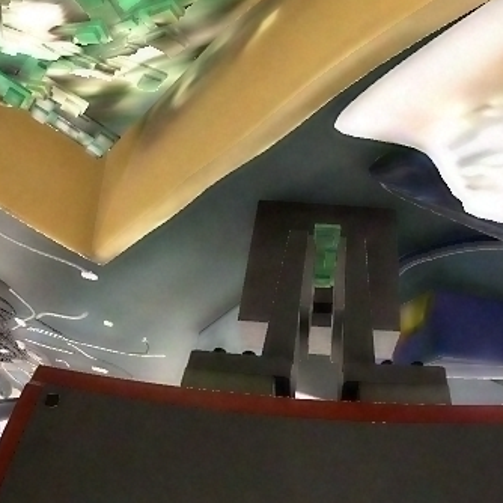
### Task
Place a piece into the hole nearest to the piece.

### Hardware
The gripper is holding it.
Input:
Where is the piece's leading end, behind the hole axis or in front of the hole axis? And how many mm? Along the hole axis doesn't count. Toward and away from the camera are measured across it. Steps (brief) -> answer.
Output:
Leading end at (324, 285), hole at (322, 307)
Gap along the axis ≈ 21.2 mm
Pushed straight in, it lands at (322, 311)
Its miss has a component of 3.3 px toward the viewer
Scale that way ≈ 1.99 px/mm
Offset = 3.3 / 1.99 = 1.7 mm
Answer: 1.7 mm in front
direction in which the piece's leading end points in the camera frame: [-0.04, 0.57, 0.82]
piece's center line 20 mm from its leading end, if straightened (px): (326, 256)
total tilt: 3°
